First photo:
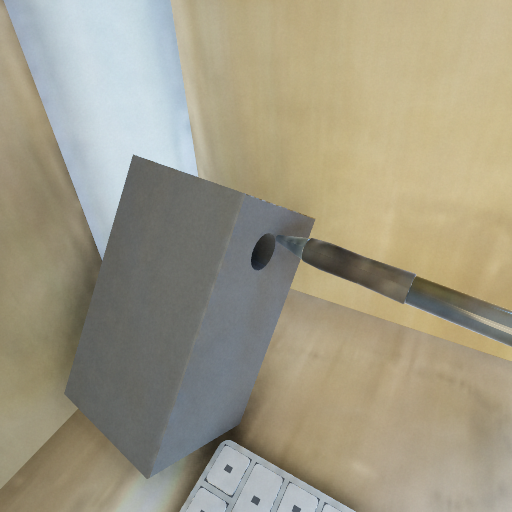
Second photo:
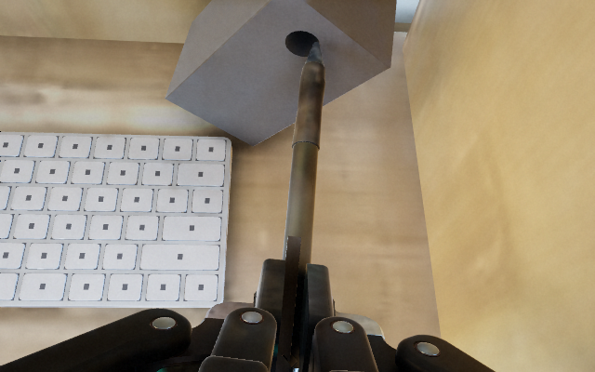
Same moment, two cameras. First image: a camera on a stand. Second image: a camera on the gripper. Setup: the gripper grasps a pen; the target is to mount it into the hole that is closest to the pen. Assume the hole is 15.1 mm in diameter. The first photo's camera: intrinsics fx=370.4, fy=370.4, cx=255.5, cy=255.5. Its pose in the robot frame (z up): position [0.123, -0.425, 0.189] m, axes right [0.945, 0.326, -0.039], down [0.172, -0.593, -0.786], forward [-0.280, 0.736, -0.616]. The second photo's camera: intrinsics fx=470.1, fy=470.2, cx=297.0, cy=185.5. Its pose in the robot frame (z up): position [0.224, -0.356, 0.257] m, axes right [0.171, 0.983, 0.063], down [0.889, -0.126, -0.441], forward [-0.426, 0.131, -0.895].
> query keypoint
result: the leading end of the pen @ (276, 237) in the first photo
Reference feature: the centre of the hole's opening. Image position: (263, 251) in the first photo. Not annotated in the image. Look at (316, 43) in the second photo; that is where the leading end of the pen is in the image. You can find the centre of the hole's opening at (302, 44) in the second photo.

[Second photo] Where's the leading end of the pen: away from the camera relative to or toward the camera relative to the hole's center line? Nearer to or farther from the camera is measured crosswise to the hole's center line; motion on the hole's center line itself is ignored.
Toward

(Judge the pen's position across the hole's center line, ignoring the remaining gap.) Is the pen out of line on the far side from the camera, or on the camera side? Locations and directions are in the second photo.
On the camera side, 4.3 mm.

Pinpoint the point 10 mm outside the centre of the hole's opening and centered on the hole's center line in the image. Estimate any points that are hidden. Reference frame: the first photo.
(285, 261)

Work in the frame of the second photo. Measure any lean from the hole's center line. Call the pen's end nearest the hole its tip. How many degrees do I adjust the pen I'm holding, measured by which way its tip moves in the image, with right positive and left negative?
4°

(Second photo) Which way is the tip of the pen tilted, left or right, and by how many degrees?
Left, 4 degrees

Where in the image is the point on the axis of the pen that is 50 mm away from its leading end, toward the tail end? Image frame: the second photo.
(306, 148)

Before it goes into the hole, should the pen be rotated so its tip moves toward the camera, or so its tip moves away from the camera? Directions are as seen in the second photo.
It should be rotated so its tip moves away from the camera.

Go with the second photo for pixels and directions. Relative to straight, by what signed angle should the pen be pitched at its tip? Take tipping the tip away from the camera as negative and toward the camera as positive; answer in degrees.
-2°

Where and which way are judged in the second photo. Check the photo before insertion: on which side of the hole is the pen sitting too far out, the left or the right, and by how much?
The right, 5.7 mm

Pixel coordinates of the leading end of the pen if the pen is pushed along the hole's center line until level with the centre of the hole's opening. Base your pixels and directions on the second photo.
(317, 39)

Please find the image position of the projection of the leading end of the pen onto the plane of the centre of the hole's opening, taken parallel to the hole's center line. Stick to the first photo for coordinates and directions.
(272, 236)

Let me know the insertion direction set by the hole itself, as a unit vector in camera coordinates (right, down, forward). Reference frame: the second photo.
[0.16, -0.88, 0.45]

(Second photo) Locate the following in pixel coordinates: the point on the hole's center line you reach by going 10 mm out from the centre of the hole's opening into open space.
(298, 62)
